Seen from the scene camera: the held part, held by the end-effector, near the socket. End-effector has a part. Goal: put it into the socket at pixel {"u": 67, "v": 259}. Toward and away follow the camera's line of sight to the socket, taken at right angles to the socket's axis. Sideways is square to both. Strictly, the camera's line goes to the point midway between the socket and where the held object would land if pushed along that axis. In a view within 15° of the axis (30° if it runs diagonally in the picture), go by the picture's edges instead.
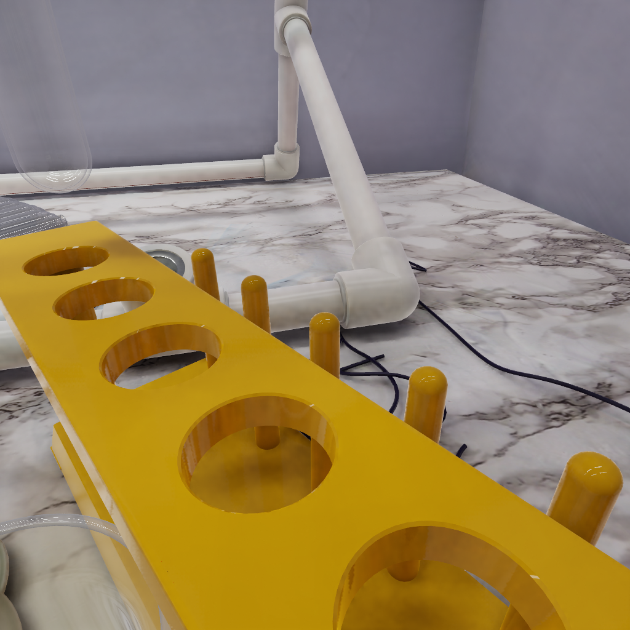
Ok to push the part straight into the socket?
No. Swing the part's back end 5 deg to the far side, pivoting on its leading end. Shift the part 0.4 cm left and 1.2 cm to the near side. Then slide it straight in.
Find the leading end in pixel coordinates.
(64, 191)
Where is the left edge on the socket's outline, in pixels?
(23, 268)
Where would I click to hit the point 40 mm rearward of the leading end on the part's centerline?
(12, 29)
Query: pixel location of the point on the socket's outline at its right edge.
(108, 252)
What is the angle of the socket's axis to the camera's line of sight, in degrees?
71 deg
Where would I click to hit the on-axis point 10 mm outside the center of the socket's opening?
(56, 226)
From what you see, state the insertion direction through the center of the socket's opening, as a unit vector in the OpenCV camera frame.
[0.01, 0.87, 0.49]
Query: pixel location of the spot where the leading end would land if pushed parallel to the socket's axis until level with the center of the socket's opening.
(80, 244)
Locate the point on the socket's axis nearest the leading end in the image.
(49, 202)
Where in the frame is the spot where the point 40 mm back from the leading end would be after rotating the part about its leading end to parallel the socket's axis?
(16, 29)
